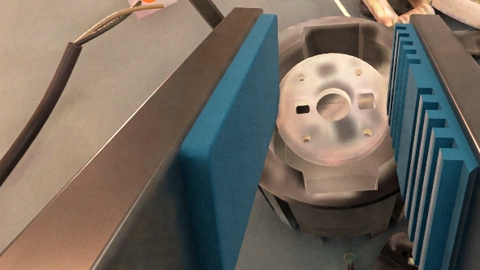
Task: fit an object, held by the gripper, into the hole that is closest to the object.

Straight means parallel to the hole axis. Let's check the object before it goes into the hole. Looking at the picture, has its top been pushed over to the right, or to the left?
Right

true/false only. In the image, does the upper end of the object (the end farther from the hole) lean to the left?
false

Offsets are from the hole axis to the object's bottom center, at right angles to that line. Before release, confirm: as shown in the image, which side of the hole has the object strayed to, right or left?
Left

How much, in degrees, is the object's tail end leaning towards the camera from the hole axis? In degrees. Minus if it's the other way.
6

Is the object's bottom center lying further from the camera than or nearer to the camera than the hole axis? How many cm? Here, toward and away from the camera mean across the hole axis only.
0.40 cm nearer

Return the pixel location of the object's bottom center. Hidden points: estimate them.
[333, 109]

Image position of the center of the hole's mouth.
[335, 98]

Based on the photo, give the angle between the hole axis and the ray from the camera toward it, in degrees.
30

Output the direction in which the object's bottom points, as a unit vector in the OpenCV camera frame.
[-0.01, 0.44, 0.90]

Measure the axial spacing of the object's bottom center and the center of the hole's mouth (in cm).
0.25

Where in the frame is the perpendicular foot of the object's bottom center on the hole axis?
[335, 93]

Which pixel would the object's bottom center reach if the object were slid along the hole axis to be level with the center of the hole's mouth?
[333, 114]
